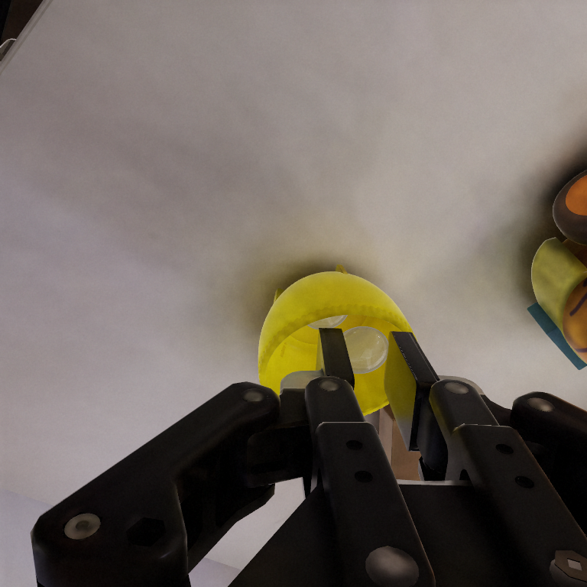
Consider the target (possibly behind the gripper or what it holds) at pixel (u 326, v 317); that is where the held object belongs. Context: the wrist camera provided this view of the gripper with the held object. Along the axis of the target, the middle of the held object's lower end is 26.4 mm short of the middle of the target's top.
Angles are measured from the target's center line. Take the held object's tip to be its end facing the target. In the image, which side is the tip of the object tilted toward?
Right
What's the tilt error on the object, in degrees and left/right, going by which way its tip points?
6.4° right
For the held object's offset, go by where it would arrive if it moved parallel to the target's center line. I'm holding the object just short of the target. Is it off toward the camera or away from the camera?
It's off toward the camera.
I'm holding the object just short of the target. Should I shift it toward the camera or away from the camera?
I should shift it away from the camera.
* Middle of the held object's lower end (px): (359, 344)
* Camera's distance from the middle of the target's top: 20.1 cm
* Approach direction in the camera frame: [-0.12, -0.62, 0.78]
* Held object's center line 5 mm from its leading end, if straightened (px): (363, 355)
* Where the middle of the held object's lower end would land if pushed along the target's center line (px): (344, 296)
